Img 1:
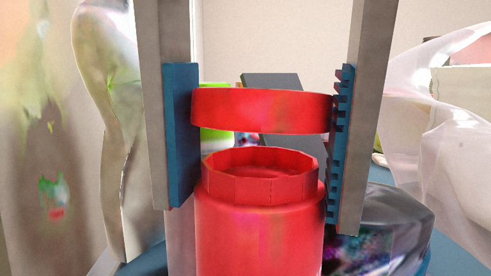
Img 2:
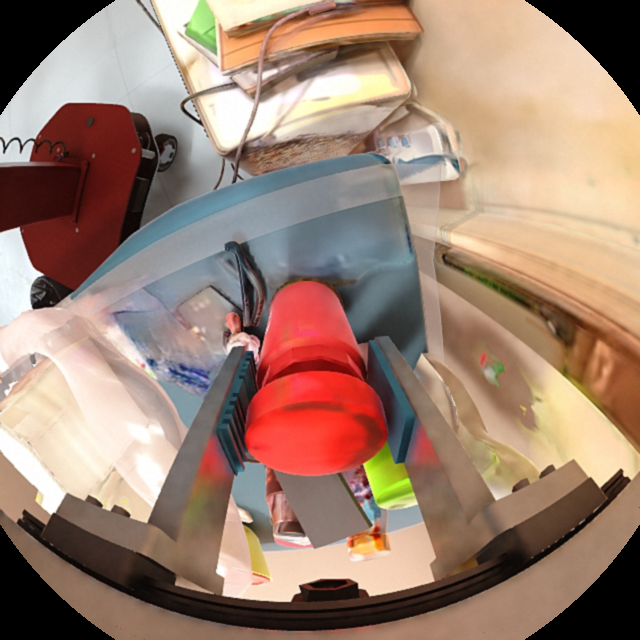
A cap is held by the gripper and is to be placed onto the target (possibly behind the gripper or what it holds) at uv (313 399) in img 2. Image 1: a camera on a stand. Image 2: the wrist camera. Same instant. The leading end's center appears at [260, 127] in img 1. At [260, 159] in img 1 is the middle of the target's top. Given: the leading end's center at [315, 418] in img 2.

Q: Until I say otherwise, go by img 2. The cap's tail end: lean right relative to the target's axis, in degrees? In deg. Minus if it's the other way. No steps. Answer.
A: -1
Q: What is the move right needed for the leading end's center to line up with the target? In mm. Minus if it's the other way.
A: 0
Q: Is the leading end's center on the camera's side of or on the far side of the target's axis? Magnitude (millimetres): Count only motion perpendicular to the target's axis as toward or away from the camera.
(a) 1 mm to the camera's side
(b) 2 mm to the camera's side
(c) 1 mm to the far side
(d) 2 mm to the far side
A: b
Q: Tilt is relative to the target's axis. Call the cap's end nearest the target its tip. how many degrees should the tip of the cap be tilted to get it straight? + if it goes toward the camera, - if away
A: -6°
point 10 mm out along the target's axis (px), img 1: [260, 132]
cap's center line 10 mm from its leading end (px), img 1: [261, 98]
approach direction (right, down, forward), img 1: [-0.01, 0.98, 0.21]
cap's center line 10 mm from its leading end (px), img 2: [316, 442]
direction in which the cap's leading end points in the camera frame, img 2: [-0.06, -0.51, 0.86]
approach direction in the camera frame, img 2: [-0.08, -0.42, 0.91]
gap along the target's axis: 12 mm
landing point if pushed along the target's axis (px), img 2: [313, 396]
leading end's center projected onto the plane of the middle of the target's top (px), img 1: [259, 160]
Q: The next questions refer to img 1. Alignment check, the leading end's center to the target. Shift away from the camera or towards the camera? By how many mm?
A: away, 2 mm
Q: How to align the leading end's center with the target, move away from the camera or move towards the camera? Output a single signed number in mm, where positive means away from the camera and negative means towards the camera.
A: 2
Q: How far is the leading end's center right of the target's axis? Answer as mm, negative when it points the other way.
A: 0
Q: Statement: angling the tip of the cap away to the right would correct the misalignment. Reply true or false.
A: true
